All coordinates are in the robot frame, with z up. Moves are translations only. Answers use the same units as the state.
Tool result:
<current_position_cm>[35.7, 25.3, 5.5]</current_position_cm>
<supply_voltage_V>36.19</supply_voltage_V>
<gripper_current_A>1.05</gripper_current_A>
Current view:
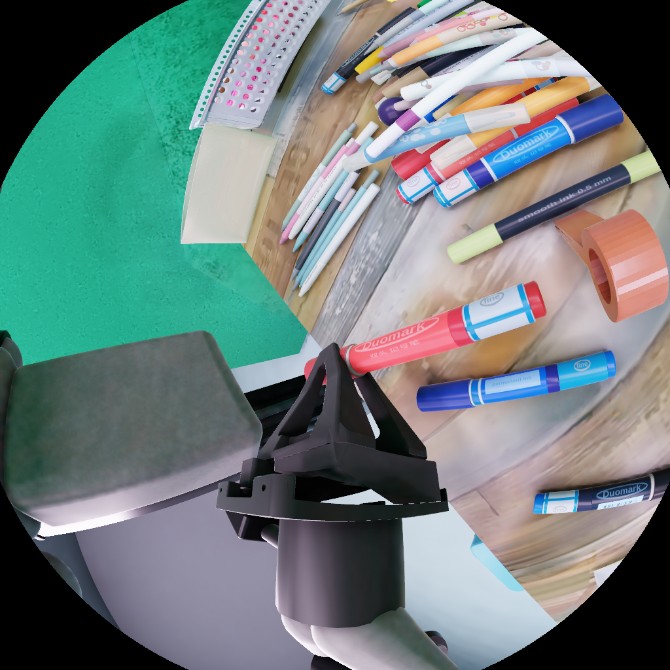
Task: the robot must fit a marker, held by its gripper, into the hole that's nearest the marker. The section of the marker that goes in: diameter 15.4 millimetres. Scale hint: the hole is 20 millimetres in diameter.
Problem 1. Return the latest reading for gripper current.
1.05 A

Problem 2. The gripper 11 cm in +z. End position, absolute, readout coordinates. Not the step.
[35.7, 25.3, 16.5]
